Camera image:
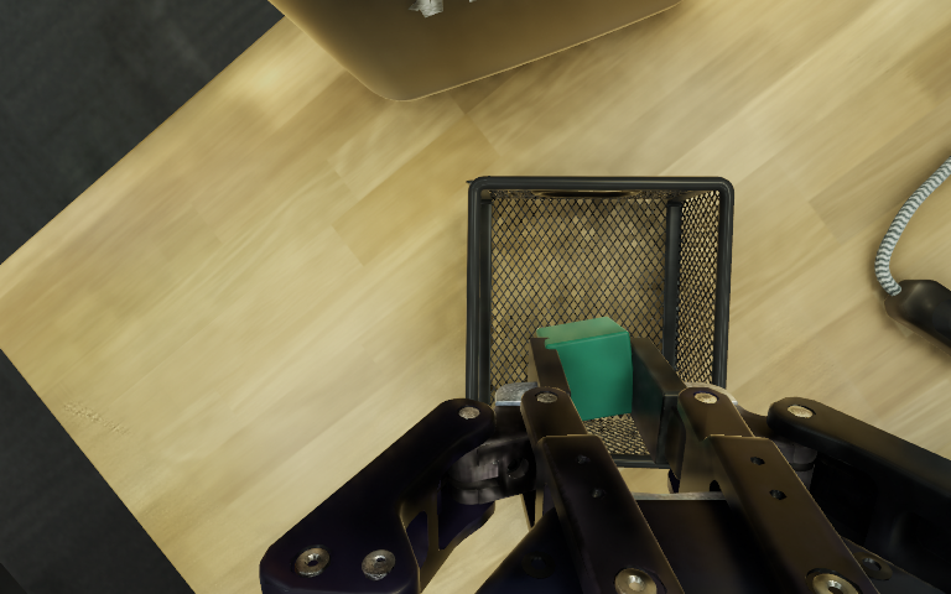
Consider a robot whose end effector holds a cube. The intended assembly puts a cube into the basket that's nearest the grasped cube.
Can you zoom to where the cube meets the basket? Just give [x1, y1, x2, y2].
[280, 14, 860, 594]
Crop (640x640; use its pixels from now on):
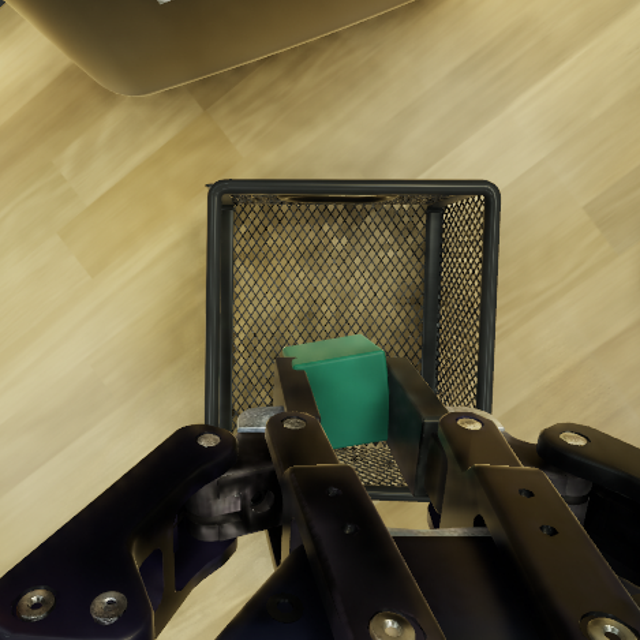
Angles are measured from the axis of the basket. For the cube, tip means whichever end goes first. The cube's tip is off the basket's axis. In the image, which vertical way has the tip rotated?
Up
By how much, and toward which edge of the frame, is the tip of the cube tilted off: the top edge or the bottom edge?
5° toward the top edge
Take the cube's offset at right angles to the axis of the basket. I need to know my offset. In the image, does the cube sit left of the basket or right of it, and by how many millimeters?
Left of it, 9.6 mm
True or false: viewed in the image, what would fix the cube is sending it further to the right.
True
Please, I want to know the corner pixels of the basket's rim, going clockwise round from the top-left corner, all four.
[218, 192], [488, 191], [476, 491], [216, 483]
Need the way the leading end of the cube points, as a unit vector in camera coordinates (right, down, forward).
[0.01, -0.16, 0.99]
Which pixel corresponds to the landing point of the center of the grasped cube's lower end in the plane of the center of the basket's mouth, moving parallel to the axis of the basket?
[319, 367]
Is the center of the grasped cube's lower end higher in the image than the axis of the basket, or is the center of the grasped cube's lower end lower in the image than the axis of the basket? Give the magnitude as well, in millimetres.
9.0 mm lower
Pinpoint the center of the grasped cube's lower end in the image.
[327, 379]
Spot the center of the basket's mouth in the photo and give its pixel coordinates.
[347, 342]
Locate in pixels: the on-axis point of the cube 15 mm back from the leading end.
[336, 393]
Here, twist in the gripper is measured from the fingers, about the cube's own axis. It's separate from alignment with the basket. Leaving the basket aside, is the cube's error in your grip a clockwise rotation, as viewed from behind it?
No
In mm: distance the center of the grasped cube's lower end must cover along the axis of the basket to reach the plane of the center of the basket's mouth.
Can't tell exactly when looking along the axis: probably 7 to 29 mm. A look from the side would settle it.
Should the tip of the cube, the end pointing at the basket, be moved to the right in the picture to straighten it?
Yes
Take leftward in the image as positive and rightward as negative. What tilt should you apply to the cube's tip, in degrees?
-3°
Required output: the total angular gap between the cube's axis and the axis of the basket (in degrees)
6
